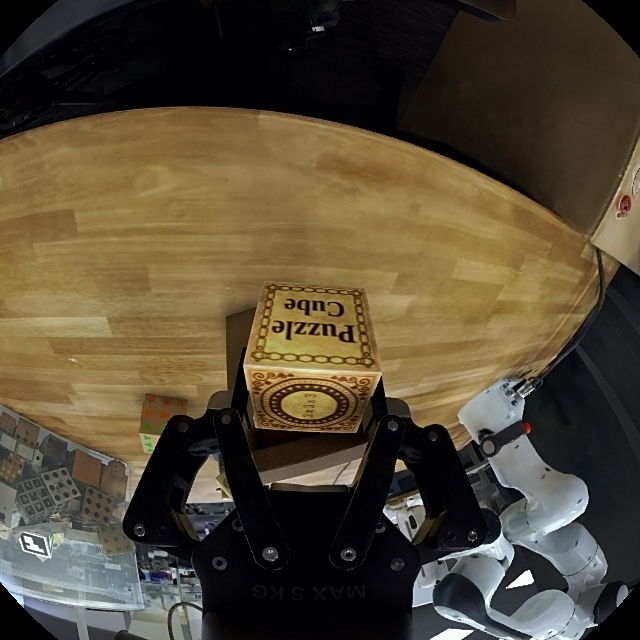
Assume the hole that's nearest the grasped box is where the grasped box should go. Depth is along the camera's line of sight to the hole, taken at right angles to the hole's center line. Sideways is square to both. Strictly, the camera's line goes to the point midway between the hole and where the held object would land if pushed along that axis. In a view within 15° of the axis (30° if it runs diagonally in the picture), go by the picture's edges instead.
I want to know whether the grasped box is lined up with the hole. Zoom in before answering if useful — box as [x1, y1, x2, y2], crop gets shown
[160, 250, 460, 550]
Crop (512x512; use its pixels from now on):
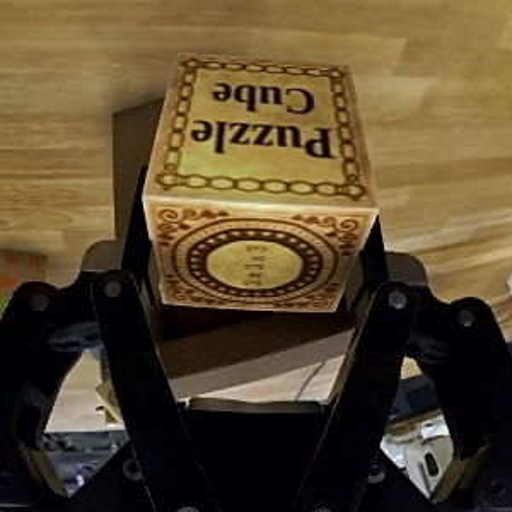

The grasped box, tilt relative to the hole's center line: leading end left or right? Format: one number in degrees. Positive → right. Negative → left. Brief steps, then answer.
Leading end at (251,236)
50 mm back along its center line: (261,139)
If it were straight, that would be at (214,148)
The difference has a component of 45.8 px right
At about 3.45 px/mm, that's 45.8 / 3.45 = 13.3 mm
Its back end leans asin(13.3 / 50) = 15° that way, so its leading end points left
Answer: -15

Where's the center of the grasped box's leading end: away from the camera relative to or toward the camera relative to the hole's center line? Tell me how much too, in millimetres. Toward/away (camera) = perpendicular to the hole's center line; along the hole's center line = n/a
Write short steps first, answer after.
Leading end at (251,236), hole at (215,253)
Gap along the axis ≈ 11.2 mm
Pushed straight in, it lands at (257,250)
Its miss has a component of 16.4 px toward the camera
Scale that way ≈ 2.18 px/mm
Offset = 16.4 / 2.18 = 7.5 mm
Answer: Toward, 7.5 mm

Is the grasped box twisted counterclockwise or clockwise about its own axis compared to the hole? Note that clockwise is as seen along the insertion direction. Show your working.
Across its leading end, its midline runs from (172,231) to (328,239)
Matched to the hole, that would run from (172,246) to (325,224)
So it's rolled about 14° clockwise
Answer: Clockwise

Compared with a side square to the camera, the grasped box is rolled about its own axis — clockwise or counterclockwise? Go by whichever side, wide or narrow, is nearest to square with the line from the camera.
Counterclockwise
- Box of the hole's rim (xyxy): [138, 171, 311, 344]
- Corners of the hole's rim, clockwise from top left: (138,211), (269,171), (311,301), (152,344)
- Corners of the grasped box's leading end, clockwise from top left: (182,170), (323,179), (334,312), (162,304)
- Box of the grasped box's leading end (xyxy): [162, 170, 334, 312]
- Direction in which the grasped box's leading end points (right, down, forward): [-0.09, 0.74, 0.67]
